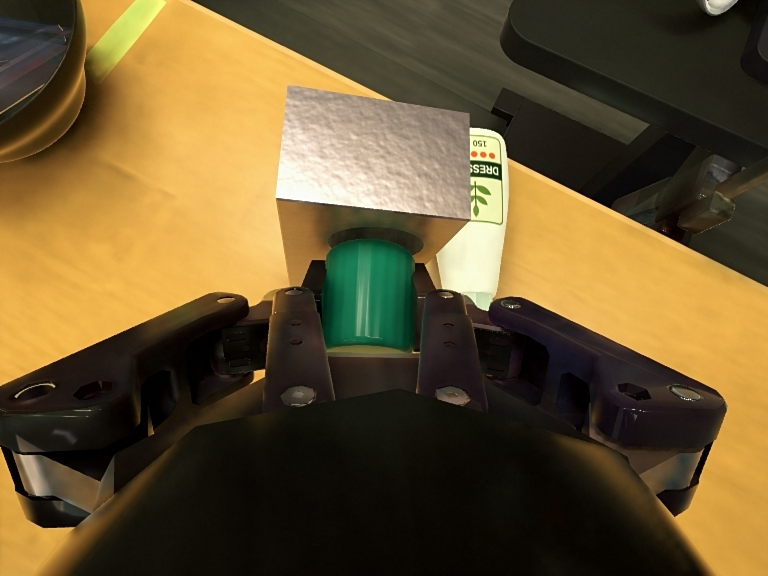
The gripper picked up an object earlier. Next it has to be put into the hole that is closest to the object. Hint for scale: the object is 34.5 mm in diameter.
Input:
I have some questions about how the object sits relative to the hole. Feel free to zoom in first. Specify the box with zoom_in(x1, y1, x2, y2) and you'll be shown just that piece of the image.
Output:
zoom_in(260, 170, 480, 390)
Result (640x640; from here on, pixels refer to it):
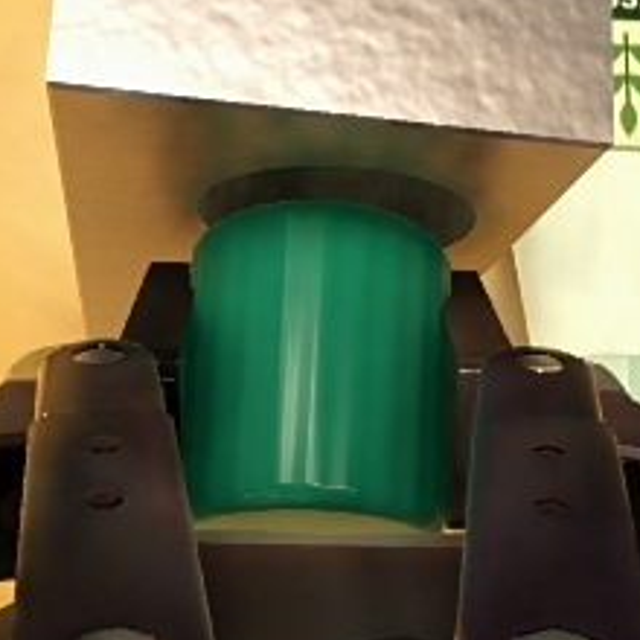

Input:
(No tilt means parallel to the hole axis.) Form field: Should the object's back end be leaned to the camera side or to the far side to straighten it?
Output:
The back end should be leaned 8.8° to the far side.

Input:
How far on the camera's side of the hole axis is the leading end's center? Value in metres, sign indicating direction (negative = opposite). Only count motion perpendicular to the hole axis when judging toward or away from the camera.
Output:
-0.0012
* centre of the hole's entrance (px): (337, 218)
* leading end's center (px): (322, 257)
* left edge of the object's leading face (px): (193, 252)
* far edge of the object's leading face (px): (320, 310)
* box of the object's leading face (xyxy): [193, 194, 450, 310]
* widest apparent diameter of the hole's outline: 279 px
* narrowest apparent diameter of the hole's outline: 95 px
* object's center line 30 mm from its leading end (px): (312, 473)
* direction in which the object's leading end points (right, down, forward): [0.03, -0.92, 0.38]
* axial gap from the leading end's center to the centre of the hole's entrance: 0.0052 m
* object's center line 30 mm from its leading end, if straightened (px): (312, 481)
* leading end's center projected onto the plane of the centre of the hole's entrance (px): (323, 221)
